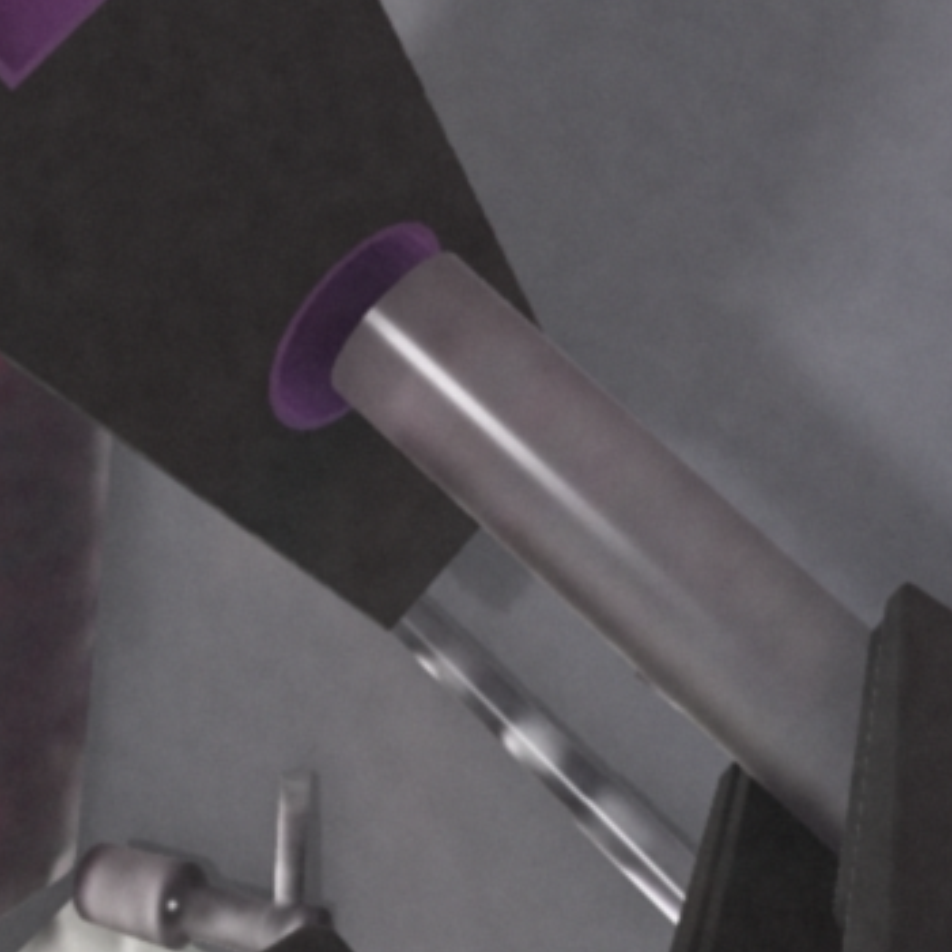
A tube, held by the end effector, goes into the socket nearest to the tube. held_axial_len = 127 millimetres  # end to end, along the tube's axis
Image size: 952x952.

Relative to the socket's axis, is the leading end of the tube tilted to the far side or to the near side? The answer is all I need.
Near side
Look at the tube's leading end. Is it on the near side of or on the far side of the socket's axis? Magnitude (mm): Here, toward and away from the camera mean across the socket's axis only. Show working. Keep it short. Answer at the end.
Leading end at (385, 313), socket at (359, 328)
Gap along the axis ≈ 2.7 mm
Pushed straight in, it lands at (368, 300)
Its miss has a component of 11.1 px to the near side
Scale that way ≈ 4.23 px/mm
Offset = 11.1 / 4.23 = 2.6 mm
So: Near side, 2.6 mm
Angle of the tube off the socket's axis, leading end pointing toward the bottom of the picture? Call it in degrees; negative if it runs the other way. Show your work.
Leading end at (385, 313)
50 mm back along its center line: (719, 617)
If it were straight, that would be at (731, 587)
The difference has a component of 31.2 px toward the bottom of the picture
At about 9.66 px/mm, that's 31.2 / 9.66 = 3.2 mm
Its back end leans asin(3.2 / 50) = 4° that way, so its leading end points toward the top of the picture
So: -4
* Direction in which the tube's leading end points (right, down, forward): [-0.74, -0.65, 0.16]
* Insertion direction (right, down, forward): [-0.75, -0.56, 0.34]
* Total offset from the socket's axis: 4.1 mm
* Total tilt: 12 deg
